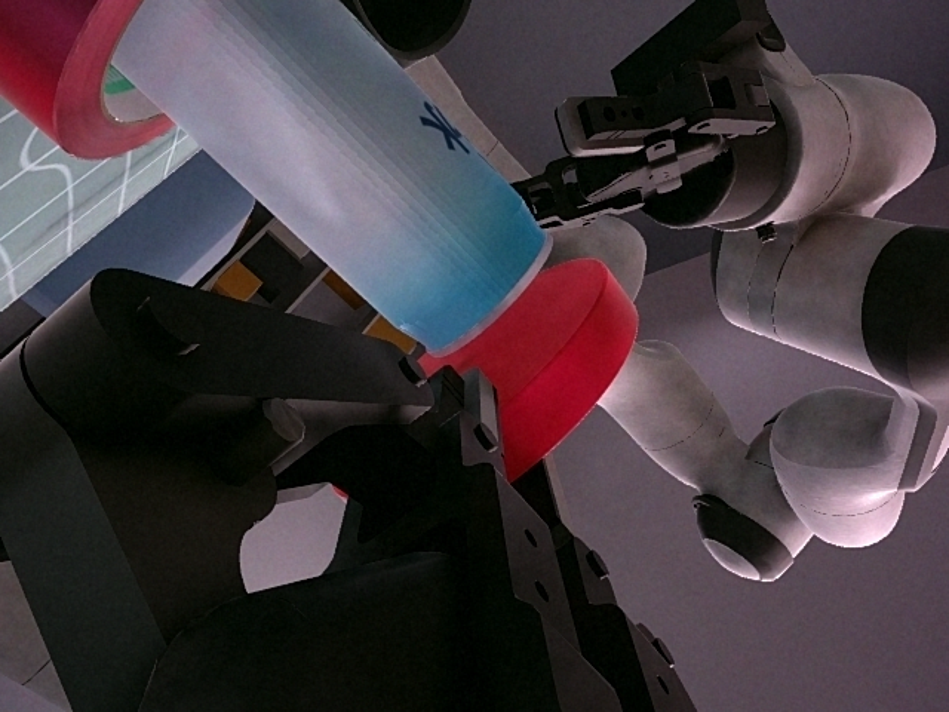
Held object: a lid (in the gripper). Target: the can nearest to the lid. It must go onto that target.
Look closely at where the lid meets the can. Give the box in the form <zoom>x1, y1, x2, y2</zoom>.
<zoom>300, 190, 690, 580</zoom>
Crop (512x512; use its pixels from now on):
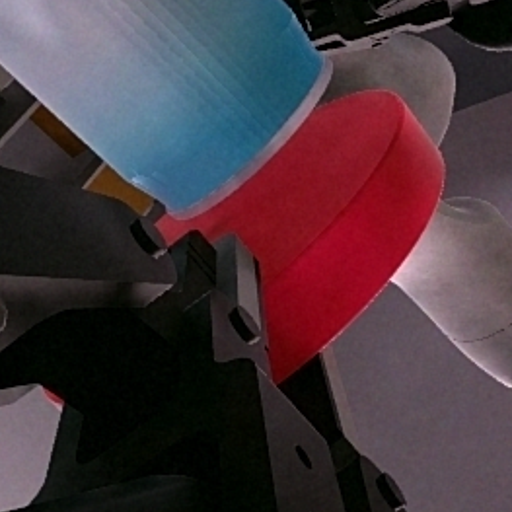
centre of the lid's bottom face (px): [212, 231]
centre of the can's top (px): [249, 138]
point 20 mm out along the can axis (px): [309, 198]
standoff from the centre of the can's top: 6 mm
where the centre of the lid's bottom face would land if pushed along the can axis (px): [192, 212]
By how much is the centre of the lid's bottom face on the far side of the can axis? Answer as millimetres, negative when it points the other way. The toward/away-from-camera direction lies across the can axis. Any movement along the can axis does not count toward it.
-10
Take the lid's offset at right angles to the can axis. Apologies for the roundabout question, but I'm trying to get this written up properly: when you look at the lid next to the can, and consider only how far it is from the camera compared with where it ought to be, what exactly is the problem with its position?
It's too close to the camera
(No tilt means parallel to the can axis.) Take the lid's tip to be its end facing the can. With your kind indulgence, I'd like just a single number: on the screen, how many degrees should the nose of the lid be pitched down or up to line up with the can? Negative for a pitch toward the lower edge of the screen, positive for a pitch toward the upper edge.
-6.2°
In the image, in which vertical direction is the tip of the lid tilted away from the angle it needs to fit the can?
Up
